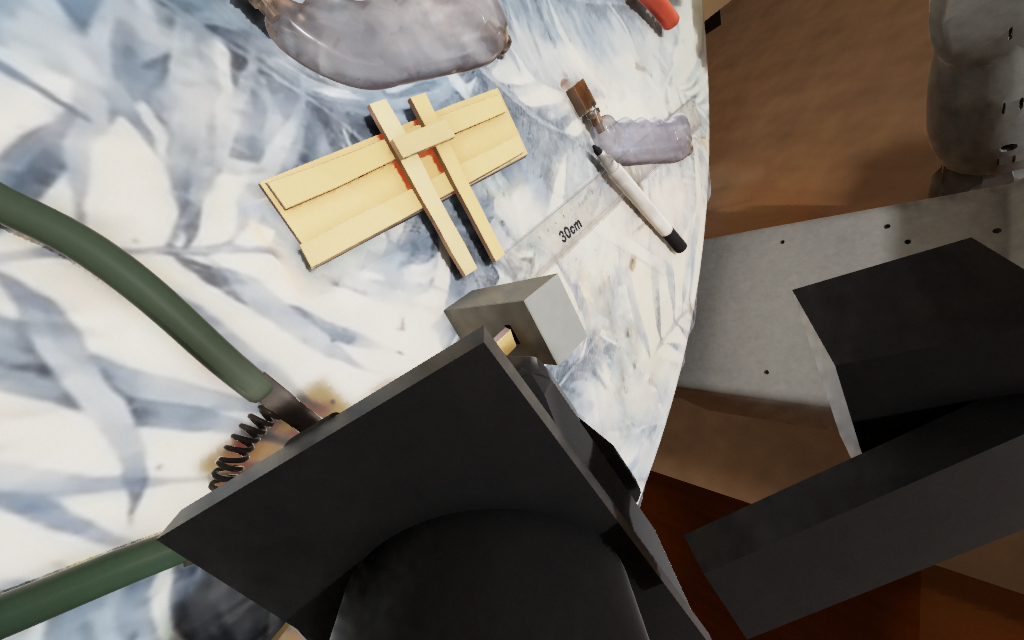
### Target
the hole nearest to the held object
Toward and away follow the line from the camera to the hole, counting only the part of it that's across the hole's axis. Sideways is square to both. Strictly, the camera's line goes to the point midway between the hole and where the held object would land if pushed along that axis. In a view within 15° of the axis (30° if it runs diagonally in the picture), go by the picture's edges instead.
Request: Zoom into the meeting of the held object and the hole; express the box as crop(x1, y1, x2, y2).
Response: crop(470, 290, 570, 390)
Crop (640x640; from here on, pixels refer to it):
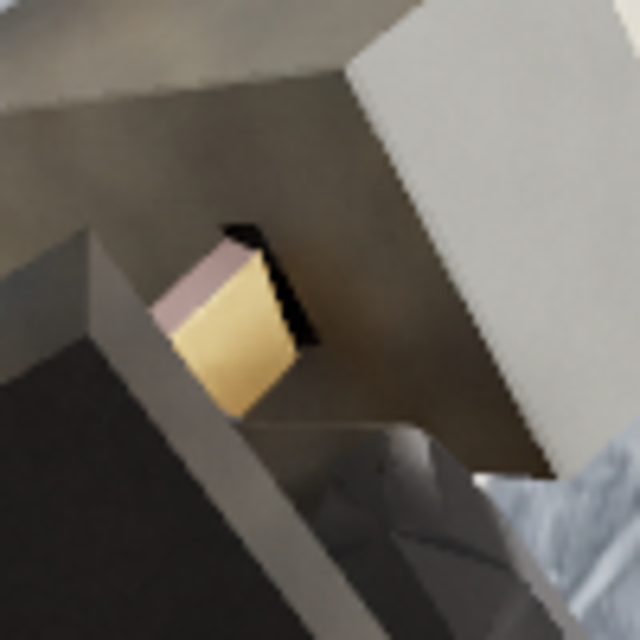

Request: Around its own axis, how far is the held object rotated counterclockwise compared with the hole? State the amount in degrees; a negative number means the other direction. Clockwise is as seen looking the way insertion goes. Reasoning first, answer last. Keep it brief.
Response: Across its leading end, its midline runs from x=244, y=245 to x=292, y=344
Matched to the hole, that would run from x=232, y=242 to x=305, y=347
So it's rolled about 17° clockwise
Answer: -17

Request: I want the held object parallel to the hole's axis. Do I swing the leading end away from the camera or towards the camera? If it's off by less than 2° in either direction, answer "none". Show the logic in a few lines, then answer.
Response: If it were straight, the held object would be seen about 60° from end-on
It's seen about 68° from end-on
Its tail end leans 68 - 60 = 8° away from the camera, so its leading end points towards the camera
Answer: away

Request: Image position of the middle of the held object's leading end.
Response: x=268, y=295

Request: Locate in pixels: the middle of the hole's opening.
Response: x=272, y=286

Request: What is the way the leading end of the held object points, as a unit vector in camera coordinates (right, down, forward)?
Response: [0.67, -0.63, 0.40]

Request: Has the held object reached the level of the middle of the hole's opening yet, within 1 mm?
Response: yes

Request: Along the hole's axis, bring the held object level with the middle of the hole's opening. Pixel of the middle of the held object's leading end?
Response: x=276, y=289
